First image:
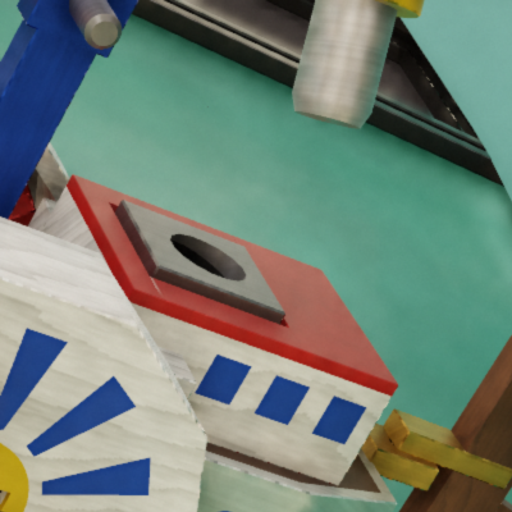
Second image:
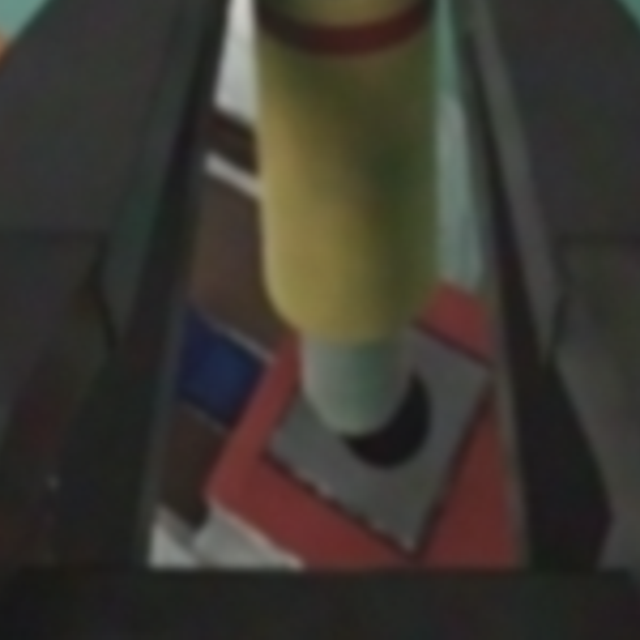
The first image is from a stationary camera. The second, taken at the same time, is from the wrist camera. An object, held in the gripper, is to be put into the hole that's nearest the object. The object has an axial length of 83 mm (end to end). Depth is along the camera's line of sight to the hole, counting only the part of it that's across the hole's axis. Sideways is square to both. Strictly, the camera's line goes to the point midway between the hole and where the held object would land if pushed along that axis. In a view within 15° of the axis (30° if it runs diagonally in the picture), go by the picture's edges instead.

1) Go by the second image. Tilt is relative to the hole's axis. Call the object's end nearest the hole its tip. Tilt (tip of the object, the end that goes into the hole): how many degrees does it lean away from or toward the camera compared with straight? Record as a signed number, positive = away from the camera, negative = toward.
-18°

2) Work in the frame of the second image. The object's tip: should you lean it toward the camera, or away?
away

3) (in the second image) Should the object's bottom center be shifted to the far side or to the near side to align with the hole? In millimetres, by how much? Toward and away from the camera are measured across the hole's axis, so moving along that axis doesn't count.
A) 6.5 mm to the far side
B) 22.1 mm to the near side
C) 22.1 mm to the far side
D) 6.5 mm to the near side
A

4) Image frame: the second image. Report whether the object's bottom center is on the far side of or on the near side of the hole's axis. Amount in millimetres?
Near side, 6.5 mm

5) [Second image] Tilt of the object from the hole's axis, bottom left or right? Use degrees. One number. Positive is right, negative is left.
-15
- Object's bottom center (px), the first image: (327, 120)
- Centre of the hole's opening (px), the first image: (208, 257)
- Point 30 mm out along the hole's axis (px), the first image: (290, 112)
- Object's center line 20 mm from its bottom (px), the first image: (356, 6)
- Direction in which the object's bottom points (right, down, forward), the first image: [-0.24, 0.97, -0.03]
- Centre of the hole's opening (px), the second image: (384, 412)
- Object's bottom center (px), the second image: (356, 392)
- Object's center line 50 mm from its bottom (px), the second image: (346, 79)
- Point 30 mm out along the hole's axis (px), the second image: (357, 341)
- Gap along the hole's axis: 32.8 mm
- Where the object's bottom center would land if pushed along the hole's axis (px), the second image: (387, 465)
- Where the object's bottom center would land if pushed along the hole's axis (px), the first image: (235, 279)
